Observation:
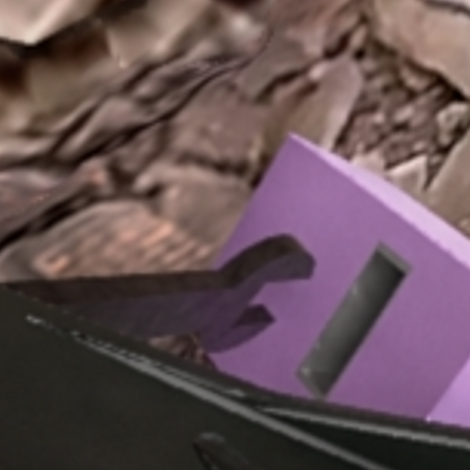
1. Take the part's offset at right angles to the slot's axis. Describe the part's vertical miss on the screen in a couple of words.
Too far up
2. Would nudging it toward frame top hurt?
Yes
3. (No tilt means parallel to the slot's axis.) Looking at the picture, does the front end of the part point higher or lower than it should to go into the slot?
higher
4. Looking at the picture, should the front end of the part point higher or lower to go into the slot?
lower
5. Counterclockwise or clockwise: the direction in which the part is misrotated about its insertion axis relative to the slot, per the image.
clockwise
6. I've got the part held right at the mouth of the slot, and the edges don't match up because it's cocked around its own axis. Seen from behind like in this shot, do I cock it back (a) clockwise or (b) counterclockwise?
b
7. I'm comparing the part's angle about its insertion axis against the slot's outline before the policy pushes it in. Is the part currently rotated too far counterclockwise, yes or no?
No.
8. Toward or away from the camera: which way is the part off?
Away from the camera
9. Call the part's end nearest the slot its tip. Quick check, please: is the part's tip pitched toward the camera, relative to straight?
No
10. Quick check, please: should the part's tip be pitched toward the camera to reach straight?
Yes
